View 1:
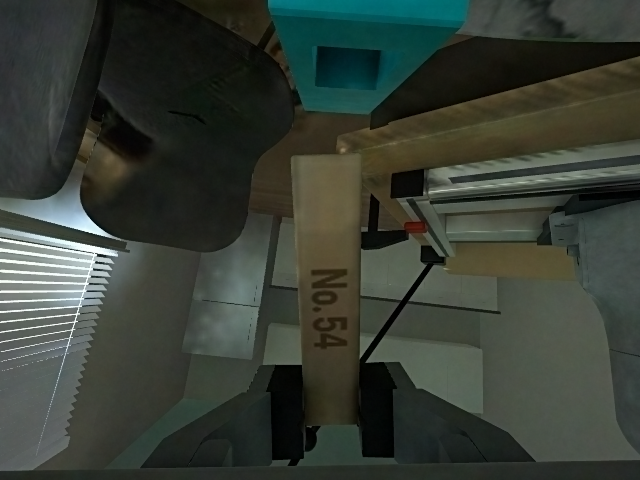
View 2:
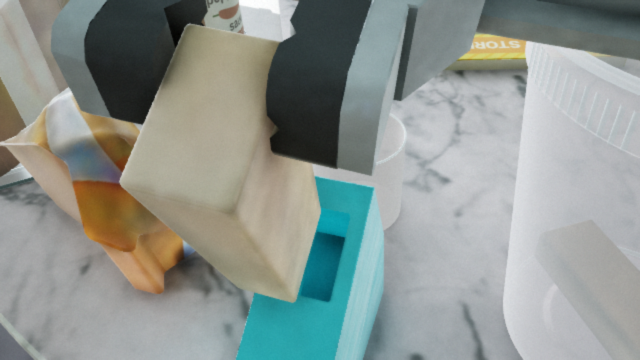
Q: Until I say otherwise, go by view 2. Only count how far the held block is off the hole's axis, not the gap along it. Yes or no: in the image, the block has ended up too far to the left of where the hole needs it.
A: Yes
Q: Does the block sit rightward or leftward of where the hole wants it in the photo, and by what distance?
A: Leftward, 5.4 mm
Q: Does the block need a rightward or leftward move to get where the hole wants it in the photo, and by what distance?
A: Rightward, 5.4 mm
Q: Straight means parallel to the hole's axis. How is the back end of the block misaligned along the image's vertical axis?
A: Tilted up
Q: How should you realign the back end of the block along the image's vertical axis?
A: Tilt it down
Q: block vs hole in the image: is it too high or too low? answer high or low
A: low
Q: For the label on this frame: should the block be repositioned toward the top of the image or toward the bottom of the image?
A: Top
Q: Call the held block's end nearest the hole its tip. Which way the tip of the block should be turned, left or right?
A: It should be turned to the right.
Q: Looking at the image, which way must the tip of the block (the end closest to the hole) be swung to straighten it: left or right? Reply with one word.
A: right
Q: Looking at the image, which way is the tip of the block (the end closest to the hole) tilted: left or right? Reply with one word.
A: left
